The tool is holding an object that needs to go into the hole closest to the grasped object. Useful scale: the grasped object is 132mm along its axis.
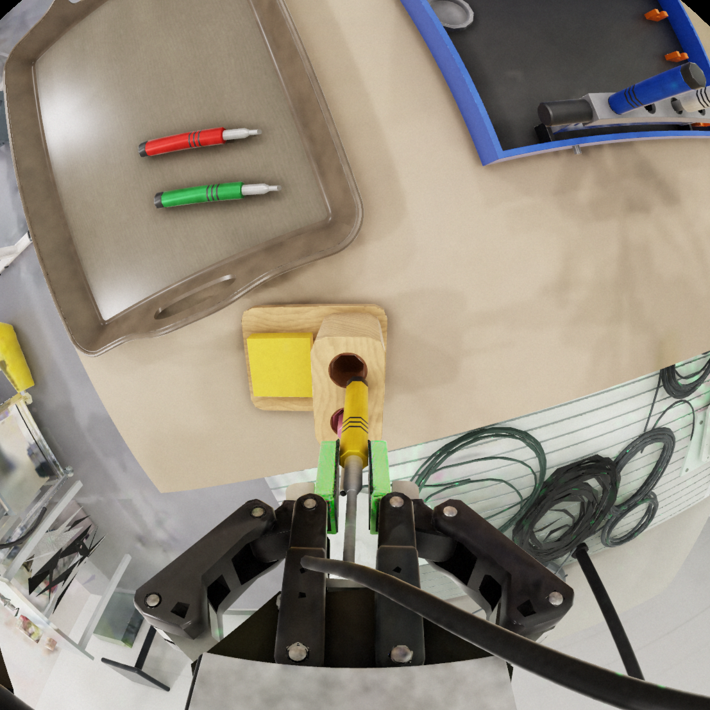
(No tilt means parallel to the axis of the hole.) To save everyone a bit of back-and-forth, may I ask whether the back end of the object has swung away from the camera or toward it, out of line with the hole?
Away
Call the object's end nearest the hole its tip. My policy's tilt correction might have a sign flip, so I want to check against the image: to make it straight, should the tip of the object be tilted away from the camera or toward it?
The tip should be tilted away from the camera.
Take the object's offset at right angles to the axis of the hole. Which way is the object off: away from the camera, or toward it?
away
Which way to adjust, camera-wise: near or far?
Near.
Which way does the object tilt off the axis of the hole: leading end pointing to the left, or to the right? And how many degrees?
0°
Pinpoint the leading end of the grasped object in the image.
(357, 384)
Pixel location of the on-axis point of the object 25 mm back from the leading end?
(356, 405)
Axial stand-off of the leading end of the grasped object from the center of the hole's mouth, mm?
2 mm
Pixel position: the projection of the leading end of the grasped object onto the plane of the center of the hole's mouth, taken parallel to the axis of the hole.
(357, 383)
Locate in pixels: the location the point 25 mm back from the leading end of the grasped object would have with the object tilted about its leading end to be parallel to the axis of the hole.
(356, 404)
